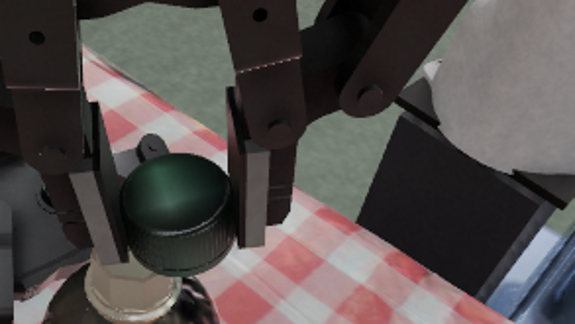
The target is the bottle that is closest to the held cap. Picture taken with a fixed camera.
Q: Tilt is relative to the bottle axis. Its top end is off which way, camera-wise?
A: Toward the camera.
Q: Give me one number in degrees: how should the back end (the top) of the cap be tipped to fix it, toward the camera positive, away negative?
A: -4°
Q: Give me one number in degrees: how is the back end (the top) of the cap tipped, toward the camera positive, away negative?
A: +4°
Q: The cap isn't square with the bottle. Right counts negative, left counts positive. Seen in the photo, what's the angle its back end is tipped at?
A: 9°
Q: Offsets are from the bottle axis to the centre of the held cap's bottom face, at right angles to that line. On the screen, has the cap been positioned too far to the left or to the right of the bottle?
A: It has been positioned too far to the right.
